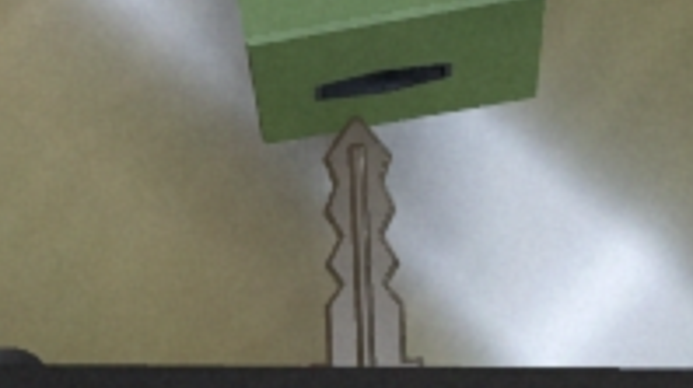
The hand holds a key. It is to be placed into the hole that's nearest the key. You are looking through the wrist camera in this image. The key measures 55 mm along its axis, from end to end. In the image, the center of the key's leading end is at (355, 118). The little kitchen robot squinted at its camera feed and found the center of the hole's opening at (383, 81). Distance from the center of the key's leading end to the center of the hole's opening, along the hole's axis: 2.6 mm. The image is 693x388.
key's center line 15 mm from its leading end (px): (364, 319)
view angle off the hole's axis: 64°
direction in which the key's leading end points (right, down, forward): [-0.03, -0.96, 0.28]
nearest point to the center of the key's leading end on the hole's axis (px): (389, 113)
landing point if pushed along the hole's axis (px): (349, 87)

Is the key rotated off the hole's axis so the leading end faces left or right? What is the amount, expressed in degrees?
right, 8°

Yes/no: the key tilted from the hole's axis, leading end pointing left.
no

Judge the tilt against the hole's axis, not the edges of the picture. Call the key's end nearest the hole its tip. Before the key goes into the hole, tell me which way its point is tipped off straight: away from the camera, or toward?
Toward
